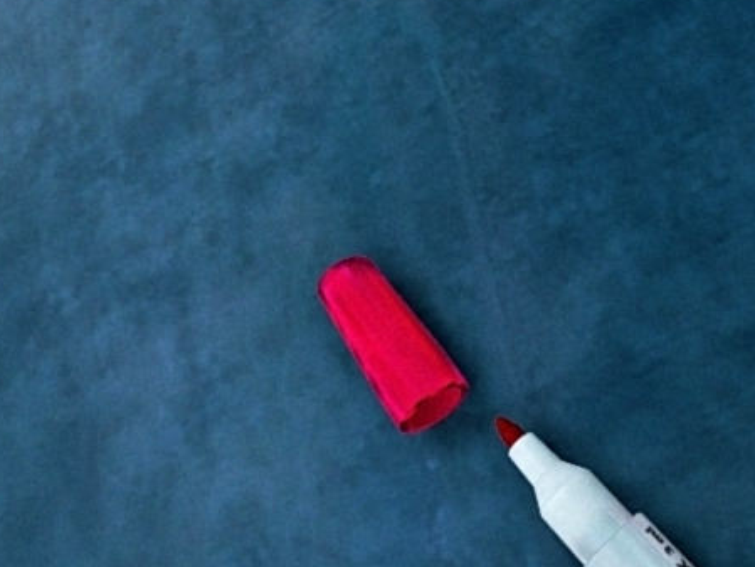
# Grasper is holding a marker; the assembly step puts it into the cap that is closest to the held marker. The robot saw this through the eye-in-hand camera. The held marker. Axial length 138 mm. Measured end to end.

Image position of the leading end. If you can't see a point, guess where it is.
[497, 418]
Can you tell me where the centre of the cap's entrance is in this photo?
[435, 408]
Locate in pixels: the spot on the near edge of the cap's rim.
[427, 399]
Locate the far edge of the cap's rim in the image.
[442, 416]
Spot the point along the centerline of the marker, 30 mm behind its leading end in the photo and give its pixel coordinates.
[603, 534]
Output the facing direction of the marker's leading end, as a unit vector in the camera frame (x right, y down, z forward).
[-0.65, -0.62, 0.43]
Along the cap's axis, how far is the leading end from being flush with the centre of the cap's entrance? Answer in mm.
9.9 mm
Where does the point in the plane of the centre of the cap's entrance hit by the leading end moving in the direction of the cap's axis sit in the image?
[470, 382]
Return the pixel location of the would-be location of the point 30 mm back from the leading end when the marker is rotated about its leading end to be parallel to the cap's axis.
[590, 546]
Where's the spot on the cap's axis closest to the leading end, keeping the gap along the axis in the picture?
[461, 446]
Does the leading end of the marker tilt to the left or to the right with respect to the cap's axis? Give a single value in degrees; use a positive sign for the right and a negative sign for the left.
-5.8
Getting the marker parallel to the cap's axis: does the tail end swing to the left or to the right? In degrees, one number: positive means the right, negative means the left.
-5.8
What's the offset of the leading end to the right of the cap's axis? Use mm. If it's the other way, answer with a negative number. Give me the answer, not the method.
8.9
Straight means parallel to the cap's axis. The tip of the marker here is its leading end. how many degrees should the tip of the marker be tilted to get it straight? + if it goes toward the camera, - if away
+2.8°
